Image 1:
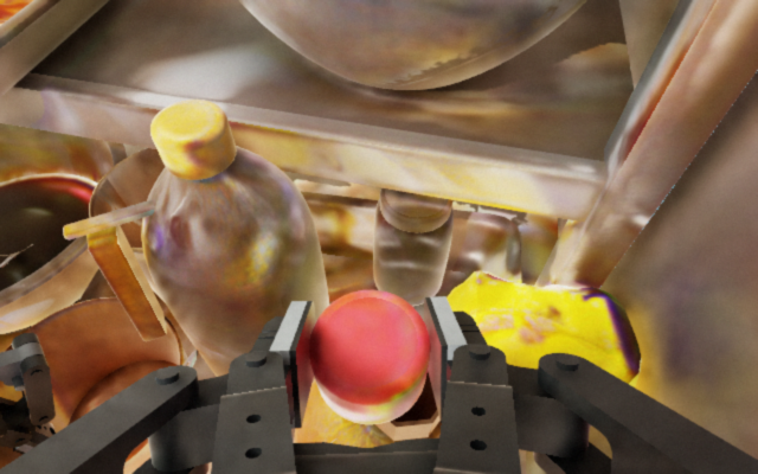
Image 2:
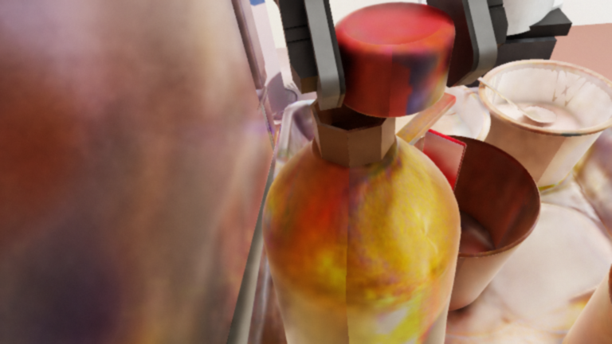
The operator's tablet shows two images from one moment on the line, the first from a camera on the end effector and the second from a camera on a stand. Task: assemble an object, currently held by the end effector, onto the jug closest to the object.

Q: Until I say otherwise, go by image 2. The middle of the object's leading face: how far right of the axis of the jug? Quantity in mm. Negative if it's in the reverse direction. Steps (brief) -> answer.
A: Lower end at (388, 87), jug at (351, 105)
Gap along the axis ≈ 6.2 mm
Pushed straight on, it lands at (388, 102)
Its miss has a component of 36.5 px right
Scale that way ≈ 2.9 px/mm
Offset = 36.5 / 2.9 = 12.6 mm
Answer: 12.6

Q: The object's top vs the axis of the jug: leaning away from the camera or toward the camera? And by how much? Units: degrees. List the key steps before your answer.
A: Lower end at (388, 87)
20 mm back along its center line: (390, 29)
If it were straight, that would be at (390, 29)
The difference has a component of 0.4 px away from the camera
At about 1.56 px/mm, that's 0.4 / 1.56 = 0.3 mm
Its top leans asin(0.3 / 20) = 1° that way, so its lower end points toward the camera
Answer: away, 1 deg

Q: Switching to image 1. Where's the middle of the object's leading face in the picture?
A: (371, 368)

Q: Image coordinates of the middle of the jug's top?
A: (408, 381)

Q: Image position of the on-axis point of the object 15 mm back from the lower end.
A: (370, 349)

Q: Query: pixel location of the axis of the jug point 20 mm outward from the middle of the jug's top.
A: (412, 357)

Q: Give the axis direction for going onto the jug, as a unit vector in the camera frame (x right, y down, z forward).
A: [-0.01, 0.60, 0.80]

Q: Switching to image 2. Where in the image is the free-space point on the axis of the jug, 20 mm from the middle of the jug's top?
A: (348, 53)

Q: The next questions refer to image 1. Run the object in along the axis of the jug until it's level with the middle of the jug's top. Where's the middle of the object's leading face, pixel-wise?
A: (371, 375)

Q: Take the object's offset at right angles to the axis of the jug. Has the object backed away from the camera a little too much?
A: Yes

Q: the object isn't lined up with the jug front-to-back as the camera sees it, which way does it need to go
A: forward, toward the camera
